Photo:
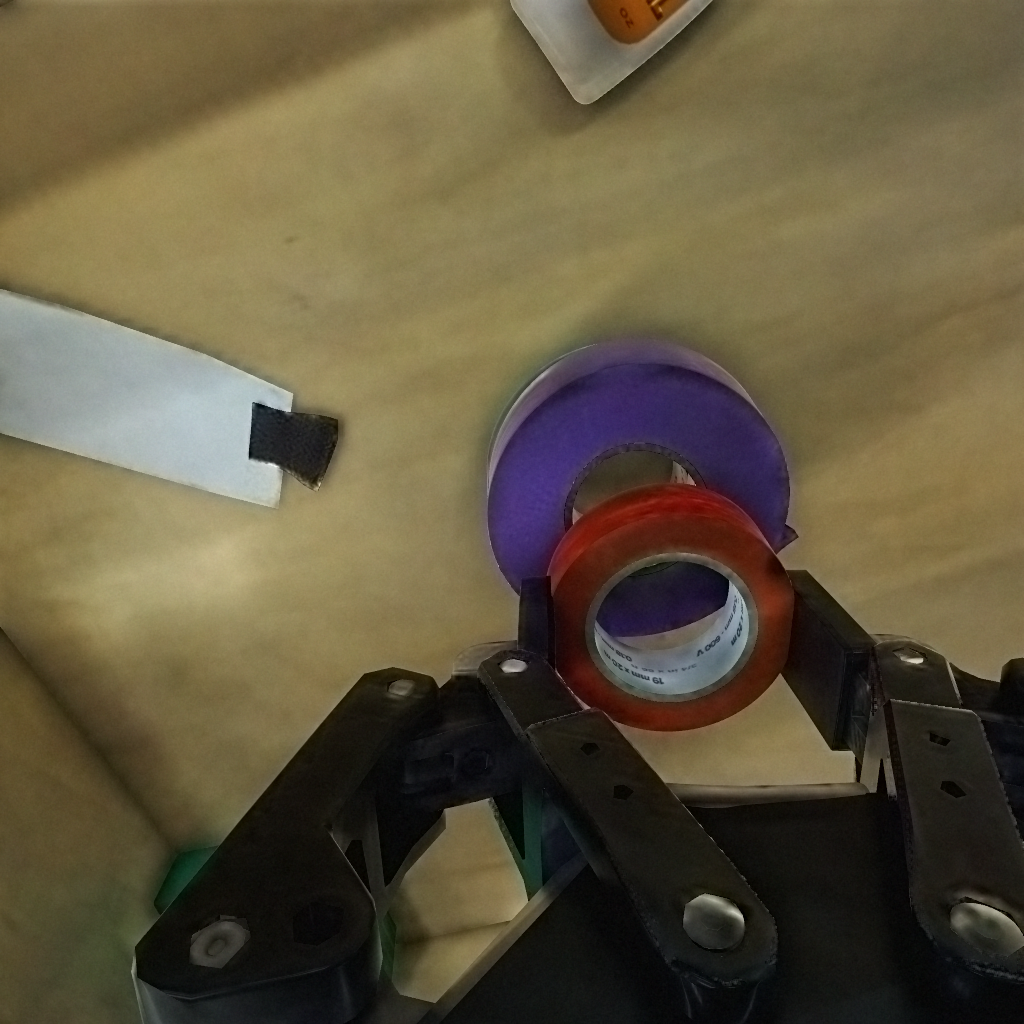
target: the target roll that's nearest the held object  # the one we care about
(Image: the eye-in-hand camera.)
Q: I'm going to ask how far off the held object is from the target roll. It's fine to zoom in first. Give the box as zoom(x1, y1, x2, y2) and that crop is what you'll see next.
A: zoom(450, 260, 1020, 830)
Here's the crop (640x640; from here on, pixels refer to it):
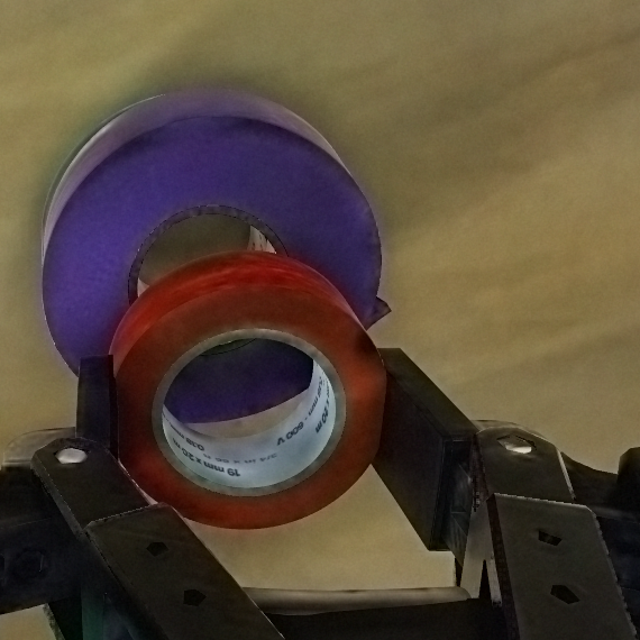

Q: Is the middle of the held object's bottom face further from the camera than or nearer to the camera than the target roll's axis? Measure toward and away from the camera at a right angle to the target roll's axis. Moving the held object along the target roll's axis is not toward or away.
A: further

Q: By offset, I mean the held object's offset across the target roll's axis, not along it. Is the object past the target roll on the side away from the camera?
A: Yes

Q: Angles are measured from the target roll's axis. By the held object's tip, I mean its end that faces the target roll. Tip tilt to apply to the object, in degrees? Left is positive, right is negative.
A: -2°

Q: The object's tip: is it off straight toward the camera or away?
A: Away, by 6°.

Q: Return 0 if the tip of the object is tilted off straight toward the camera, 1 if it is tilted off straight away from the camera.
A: 1

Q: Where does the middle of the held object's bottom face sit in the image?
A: [233, 369]

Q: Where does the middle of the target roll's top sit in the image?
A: [208, 285]

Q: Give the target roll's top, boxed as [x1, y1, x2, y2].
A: [40, 114, 383, 424]

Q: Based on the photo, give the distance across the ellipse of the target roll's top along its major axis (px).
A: 345

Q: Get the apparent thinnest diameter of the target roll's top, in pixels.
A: 303

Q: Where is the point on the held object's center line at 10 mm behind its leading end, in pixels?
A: [241, 391]

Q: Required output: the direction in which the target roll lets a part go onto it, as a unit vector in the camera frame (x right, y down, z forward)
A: [0.02, -0.43, 0.90]

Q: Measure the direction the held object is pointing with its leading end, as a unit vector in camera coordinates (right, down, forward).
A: [0.03, -0.33, 0.94]

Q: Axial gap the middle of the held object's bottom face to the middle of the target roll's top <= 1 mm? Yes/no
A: no

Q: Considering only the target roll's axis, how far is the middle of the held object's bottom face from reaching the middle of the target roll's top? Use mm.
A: 9.0 mm

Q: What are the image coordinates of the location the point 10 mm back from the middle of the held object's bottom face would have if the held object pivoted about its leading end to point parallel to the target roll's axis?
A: [241, 396]

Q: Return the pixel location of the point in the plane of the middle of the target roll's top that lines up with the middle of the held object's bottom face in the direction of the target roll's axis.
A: [226, 347]

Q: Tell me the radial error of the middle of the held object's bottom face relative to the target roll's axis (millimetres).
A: 15.9
